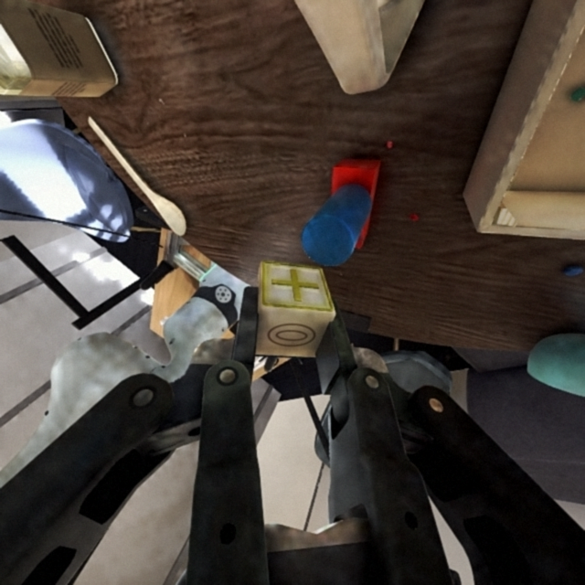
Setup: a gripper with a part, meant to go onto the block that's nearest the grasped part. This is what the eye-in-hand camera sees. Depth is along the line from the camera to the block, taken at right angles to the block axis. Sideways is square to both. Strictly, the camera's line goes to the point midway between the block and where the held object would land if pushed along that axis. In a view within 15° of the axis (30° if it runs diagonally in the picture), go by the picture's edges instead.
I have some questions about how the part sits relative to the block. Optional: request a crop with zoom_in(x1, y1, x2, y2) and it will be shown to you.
zoom_in(220, 200, 390, 370)
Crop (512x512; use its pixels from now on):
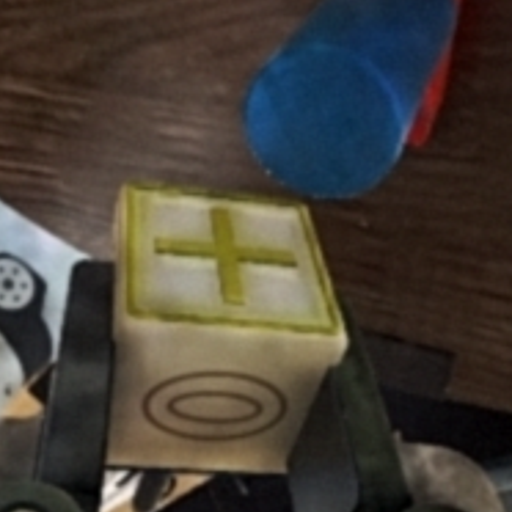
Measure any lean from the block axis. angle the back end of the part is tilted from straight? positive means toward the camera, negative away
+13°
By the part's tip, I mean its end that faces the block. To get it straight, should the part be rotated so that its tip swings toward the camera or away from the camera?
Toward the camera
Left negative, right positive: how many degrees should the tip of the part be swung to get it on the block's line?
24°
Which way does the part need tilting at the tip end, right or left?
Right
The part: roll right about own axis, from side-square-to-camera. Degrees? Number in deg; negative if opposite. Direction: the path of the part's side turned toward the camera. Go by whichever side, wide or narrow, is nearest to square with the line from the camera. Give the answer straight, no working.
+14
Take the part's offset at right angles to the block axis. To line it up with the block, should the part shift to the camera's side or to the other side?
the camera's side
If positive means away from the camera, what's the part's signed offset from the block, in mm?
+16 mm
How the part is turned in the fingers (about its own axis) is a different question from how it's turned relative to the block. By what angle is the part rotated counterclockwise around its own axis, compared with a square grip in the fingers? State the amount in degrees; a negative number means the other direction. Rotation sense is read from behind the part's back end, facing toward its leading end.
0
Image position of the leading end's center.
[198, 264]
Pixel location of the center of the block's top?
[318, 130]
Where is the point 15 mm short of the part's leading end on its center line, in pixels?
[203, 327]
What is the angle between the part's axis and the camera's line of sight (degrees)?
39 deg
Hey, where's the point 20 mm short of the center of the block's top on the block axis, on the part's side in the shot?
[280, 187]
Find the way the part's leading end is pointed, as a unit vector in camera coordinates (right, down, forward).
[-0.07, -0.65, 0.76]
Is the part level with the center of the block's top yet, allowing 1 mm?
No
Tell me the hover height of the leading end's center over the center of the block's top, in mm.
29 mm
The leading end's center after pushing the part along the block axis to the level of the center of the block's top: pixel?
[259, 177]
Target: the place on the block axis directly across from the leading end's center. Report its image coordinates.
[261, 216]
